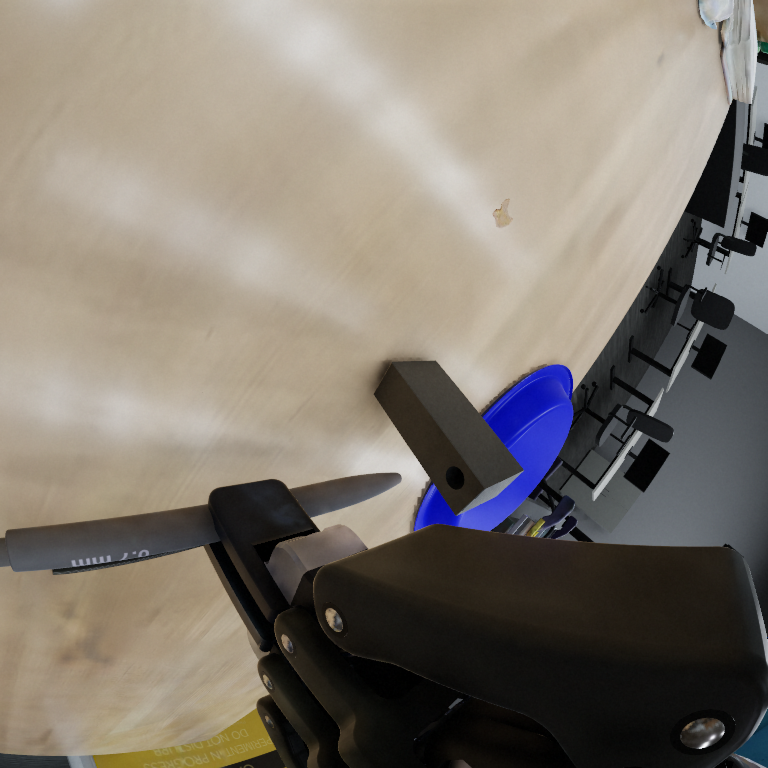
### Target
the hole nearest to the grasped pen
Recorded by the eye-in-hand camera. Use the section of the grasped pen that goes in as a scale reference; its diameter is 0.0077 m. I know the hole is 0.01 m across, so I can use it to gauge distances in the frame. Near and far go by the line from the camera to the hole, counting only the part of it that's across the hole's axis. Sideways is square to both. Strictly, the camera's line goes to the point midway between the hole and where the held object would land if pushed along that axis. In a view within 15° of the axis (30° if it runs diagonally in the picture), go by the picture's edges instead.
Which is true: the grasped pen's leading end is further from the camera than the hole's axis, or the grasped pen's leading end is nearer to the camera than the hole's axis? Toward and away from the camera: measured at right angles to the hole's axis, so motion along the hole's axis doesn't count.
further
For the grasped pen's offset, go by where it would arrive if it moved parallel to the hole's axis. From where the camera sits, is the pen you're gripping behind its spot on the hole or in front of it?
Behind
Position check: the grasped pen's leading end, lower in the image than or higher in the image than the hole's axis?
higher
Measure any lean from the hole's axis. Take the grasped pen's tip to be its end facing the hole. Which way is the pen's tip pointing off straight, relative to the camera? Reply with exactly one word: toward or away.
away
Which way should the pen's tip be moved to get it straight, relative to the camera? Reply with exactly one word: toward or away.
toward
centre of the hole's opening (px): (454, 478)
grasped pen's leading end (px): (398, 477)
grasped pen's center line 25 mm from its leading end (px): (352, 490)
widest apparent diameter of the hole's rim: 24 px
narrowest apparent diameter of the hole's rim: 18 px
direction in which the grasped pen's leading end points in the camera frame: [0.66, 0.00, 0.76]
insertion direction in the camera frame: [0.76, -0.06, 0.64]
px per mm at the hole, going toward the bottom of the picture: 2.4
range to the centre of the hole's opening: 15.9 cm
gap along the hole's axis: 22 mm
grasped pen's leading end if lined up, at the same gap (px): (416, 491)
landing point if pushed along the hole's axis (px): (437, 466)
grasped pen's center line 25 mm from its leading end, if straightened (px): (345, 492)
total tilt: 10°
